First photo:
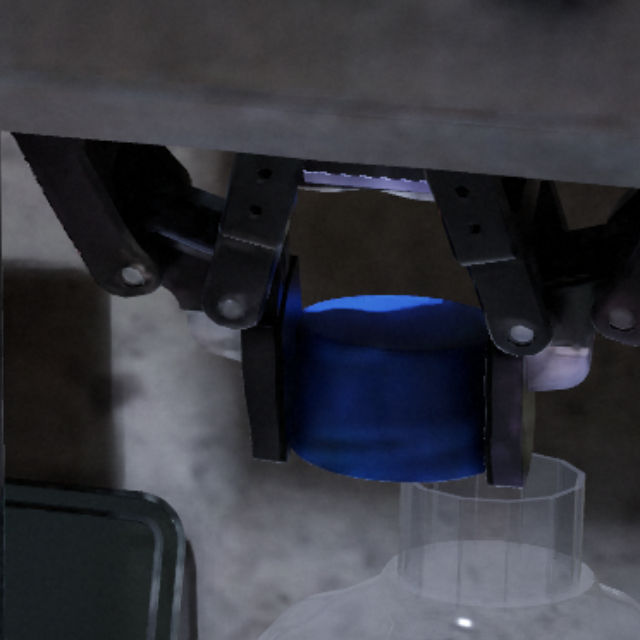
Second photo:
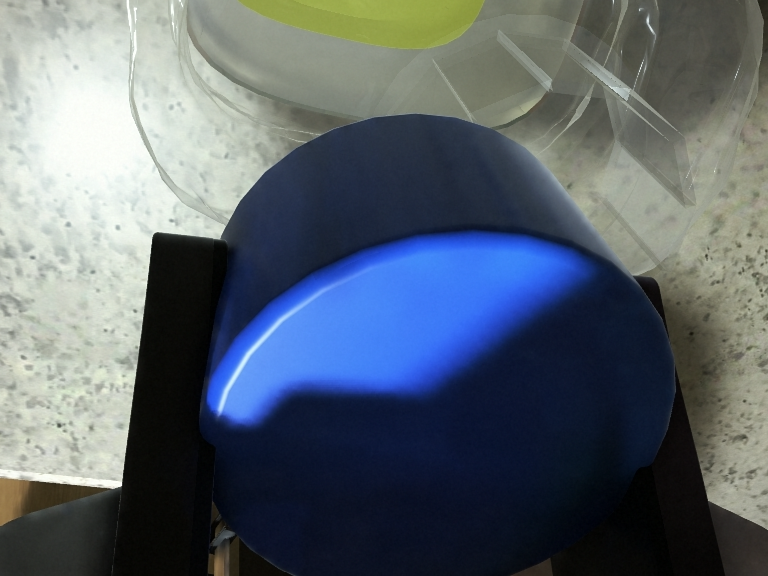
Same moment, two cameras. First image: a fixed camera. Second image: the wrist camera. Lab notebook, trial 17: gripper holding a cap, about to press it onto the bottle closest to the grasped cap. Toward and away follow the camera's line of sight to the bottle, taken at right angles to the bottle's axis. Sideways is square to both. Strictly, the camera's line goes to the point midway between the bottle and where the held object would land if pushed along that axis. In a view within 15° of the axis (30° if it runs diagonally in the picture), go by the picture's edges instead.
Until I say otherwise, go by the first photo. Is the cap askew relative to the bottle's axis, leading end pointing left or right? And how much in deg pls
Left, 1°

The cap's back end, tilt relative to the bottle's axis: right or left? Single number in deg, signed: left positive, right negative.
-1

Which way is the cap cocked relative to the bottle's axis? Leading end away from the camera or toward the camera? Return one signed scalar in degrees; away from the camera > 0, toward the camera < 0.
1

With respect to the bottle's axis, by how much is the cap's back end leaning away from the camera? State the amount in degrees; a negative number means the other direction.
-1

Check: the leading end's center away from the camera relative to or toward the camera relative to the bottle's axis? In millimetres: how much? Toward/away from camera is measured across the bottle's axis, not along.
Toward, 4.5 mm

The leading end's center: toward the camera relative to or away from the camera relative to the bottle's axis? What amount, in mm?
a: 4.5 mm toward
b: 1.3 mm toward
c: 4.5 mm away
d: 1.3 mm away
a
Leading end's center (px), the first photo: [397, 451]
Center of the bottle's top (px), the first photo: [493, 474]
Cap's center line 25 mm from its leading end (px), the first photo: [403, 327]
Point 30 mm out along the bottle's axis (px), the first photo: [499, 326]
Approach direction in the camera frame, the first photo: [-0.02, 0.97, 0.24]
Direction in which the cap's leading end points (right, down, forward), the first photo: [-0.03, 0.97, 0.26]
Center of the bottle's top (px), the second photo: [550, 229]
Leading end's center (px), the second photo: [399, 286]
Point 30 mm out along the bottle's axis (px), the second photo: [656, 384]
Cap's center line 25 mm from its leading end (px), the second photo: [446, 439]
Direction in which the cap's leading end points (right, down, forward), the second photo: [-0.15, -0.53, 0.83]
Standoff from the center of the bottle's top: 5.3 mm
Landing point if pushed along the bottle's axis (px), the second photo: [392, 263]
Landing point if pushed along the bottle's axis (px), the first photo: [396, 477]
